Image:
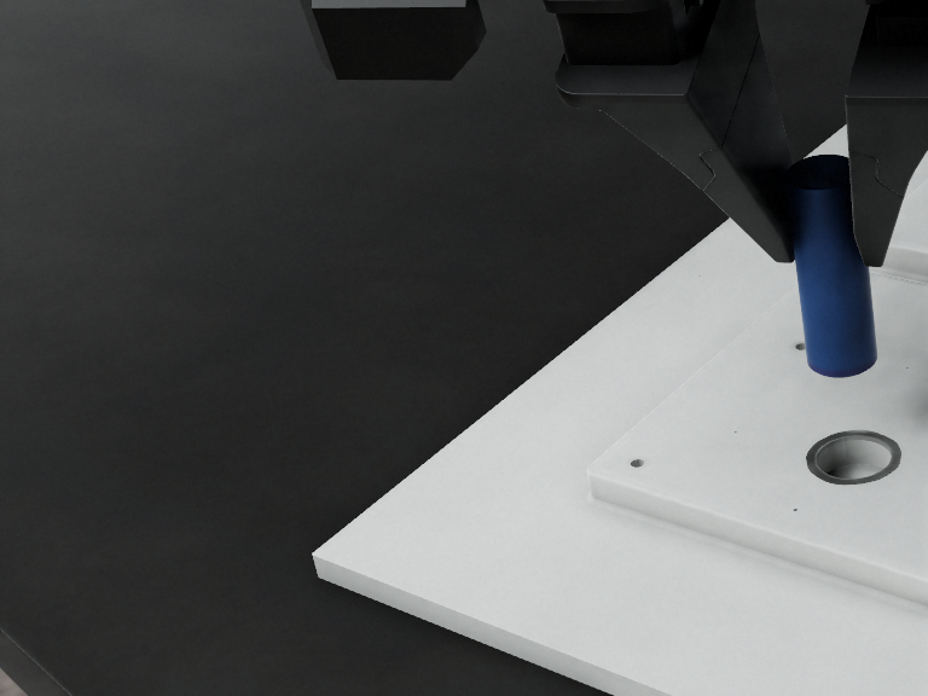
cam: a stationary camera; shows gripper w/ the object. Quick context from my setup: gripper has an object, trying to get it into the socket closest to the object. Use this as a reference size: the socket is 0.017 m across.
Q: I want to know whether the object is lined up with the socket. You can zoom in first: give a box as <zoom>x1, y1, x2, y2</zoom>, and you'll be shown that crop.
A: <zoom>488, 100, 928, 540</zoom>
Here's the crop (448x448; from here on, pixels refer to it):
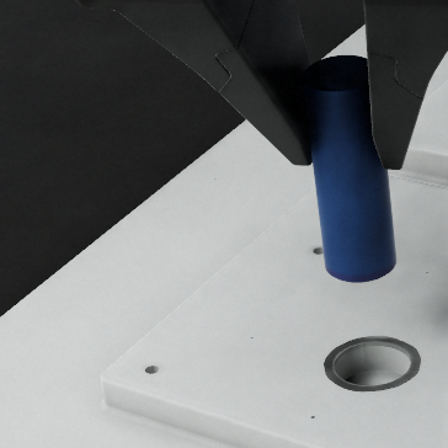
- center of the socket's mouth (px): (372, 363)
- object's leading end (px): (360, 264)
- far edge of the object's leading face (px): (359, 245)
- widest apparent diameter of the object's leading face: 72 px
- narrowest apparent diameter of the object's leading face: 38 px
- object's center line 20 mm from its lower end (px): (353, 188)
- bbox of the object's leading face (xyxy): [325, 245, 396, 284]
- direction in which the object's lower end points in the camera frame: [0.18, 0.84, 0.52]
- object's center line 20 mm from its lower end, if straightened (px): (353, 187)
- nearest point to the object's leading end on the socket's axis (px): (364, 282)
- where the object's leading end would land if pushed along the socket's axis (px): (368, 345)
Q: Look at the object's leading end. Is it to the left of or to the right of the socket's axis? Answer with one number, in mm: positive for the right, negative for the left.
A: 0
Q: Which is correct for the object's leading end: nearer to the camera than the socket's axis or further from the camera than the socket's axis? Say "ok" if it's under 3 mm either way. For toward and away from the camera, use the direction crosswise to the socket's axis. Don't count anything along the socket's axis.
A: further
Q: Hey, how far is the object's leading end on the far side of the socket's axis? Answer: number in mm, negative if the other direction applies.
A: +8
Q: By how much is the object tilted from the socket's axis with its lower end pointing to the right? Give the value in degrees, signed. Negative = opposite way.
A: 0
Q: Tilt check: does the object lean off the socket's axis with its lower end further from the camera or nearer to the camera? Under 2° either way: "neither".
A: neither
